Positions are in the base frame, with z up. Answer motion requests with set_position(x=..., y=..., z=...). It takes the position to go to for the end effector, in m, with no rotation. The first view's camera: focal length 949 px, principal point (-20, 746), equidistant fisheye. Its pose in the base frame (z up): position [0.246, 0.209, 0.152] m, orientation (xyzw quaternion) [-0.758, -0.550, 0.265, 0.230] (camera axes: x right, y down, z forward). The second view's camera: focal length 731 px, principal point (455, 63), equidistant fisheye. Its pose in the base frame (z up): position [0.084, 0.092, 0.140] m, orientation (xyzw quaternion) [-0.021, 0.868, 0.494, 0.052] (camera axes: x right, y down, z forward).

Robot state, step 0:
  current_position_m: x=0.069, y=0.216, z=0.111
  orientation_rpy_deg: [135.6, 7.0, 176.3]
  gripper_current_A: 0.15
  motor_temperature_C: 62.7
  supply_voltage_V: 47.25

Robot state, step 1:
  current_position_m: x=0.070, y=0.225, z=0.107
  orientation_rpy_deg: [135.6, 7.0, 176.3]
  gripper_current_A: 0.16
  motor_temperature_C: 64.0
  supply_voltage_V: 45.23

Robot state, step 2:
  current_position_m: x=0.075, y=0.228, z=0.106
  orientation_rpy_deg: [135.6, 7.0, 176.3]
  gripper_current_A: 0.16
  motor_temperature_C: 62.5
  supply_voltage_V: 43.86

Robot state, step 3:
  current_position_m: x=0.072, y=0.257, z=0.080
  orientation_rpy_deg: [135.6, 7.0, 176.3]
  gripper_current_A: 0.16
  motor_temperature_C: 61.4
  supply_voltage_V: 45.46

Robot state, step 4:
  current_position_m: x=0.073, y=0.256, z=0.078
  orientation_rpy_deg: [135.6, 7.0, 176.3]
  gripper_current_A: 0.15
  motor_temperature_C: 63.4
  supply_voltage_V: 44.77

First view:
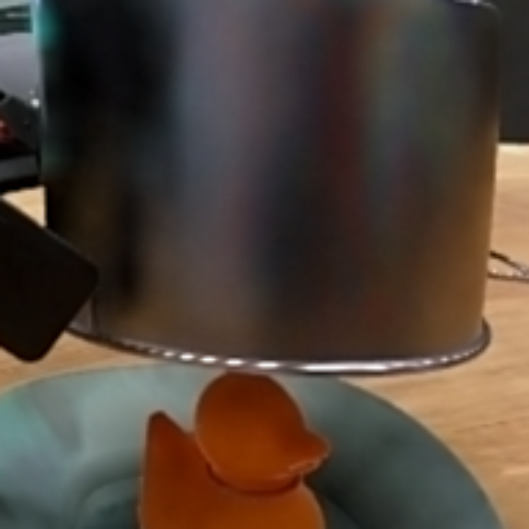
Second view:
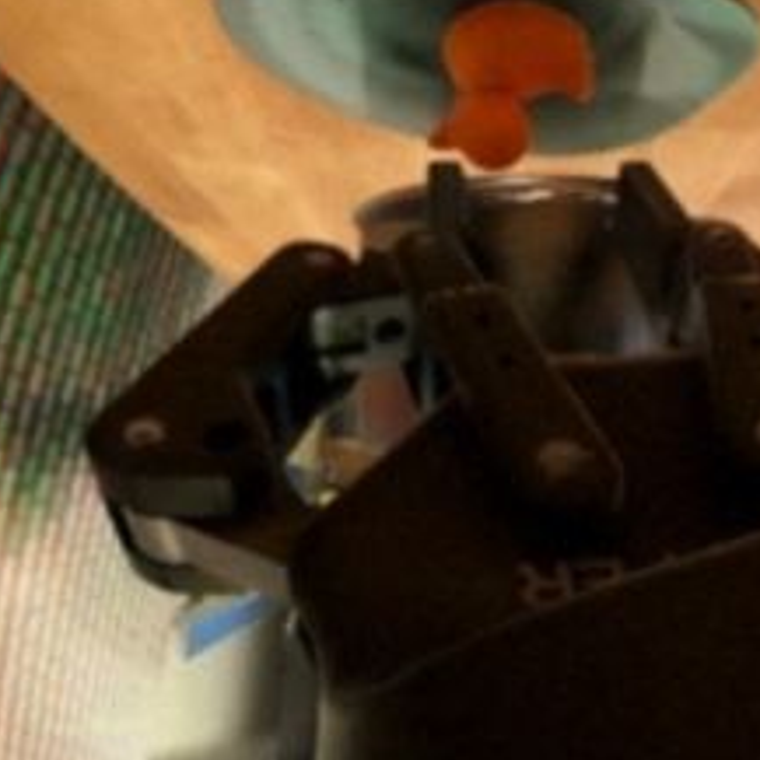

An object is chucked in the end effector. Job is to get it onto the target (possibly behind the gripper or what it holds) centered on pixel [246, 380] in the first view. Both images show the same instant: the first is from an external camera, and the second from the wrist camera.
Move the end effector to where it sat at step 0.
set_position(x=0.069, y=0.216, z=0.111)
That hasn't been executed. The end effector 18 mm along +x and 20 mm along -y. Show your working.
Now at x=0.073, y=0.256, z=0.078
Move by x=0.018, y=-0.020, z=0.000
x: 0.073 + 0.018 = 0.091
y: 0.256 - 0.020 = 0.236
z: 0.078 + 0.000 = 0.078
So: set_position(x=0.091, y=0.236, z=0.078)
